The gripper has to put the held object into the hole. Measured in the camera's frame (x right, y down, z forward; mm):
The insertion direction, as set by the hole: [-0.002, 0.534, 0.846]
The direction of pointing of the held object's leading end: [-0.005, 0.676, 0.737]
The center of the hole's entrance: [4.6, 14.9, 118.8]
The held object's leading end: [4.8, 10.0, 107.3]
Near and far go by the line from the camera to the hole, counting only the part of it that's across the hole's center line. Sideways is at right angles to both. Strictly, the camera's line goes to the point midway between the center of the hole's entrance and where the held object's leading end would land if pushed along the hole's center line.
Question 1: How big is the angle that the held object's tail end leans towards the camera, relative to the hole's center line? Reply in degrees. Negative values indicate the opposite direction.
-10

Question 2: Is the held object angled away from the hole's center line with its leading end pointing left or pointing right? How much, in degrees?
1° right

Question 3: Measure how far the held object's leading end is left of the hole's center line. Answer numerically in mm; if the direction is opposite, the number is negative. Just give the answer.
-0.4

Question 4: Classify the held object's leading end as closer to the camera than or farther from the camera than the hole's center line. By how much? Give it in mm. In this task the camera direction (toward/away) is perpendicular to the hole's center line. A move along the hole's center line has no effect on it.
1.9 mm closer
